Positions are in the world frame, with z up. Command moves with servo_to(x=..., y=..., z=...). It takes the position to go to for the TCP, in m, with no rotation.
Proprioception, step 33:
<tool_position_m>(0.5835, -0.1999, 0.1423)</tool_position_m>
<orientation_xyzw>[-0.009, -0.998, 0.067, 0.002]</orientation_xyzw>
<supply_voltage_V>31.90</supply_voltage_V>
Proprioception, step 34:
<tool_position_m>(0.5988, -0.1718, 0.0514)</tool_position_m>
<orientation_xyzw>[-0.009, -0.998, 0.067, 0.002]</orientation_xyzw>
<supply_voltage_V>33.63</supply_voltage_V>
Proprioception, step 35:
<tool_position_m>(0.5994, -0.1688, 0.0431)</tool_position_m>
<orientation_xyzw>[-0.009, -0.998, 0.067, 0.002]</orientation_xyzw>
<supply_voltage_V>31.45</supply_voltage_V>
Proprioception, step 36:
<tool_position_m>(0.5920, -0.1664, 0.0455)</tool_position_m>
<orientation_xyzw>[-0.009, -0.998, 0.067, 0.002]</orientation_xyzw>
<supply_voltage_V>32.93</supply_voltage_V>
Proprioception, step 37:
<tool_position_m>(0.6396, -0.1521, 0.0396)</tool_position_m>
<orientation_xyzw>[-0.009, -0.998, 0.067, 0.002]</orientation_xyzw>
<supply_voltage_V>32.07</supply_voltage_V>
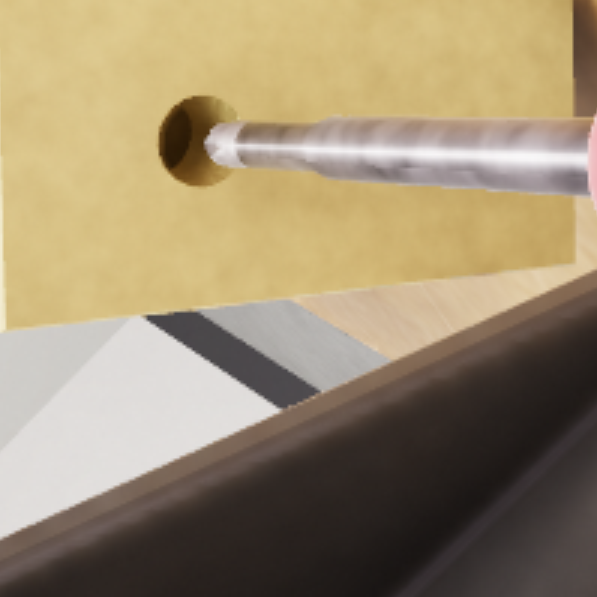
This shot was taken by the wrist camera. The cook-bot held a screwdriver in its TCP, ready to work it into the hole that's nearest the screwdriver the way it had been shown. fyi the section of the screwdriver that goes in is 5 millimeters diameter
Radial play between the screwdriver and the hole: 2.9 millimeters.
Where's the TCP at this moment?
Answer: (0.6396, -0.1521, 0.0396)
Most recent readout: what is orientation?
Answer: [-0.009, -0.998, 0.067, 0.002]
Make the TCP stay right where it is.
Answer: servo_to(x=0.6396, y=-0.1521, z=0.0396)
